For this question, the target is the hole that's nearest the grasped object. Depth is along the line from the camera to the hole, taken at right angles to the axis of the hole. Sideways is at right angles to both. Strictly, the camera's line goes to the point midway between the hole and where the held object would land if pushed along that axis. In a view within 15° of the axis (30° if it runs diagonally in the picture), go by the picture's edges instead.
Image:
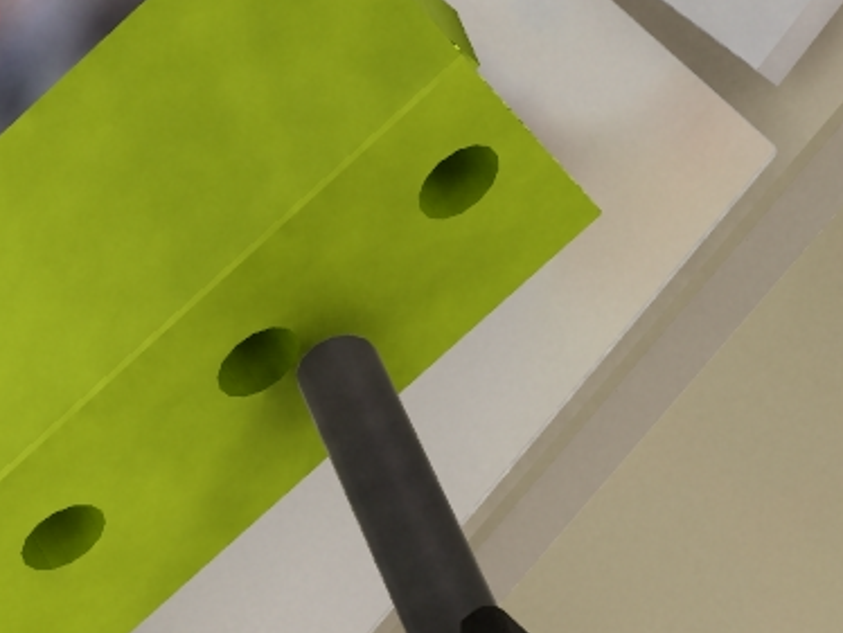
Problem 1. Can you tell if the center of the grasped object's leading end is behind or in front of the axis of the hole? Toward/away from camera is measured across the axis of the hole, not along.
behind

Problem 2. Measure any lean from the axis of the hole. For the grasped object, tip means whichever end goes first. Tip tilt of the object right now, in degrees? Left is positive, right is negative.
-10°

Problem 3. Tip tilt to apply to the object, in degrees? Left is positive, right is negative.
+10°

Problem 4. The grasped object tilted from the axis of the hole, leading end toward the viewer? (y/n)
no

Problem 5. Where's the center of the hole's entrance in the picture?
(258, 362)

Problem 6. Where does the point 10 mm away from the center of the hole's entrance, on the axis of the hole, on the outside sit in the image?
(305, 427)

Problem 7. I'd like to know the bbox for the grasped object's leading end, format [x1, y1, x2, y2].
[294, 331, 374, 391]

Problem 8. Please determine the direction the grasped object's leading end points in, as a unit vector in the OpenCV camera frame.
[-0.32, -0.69, 0.65]

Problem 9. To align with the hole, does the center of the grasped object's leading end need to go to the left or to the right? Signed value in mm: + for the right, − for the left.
-6.5

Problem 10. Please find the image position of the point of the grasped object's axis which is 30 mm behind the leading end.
(432, 577)

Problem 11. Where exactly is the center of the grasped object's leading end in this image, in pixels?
(334, 361)

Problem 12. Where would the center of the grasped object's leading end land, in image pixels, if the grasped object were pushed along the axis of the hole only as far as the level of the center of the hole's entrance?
(321, 343)
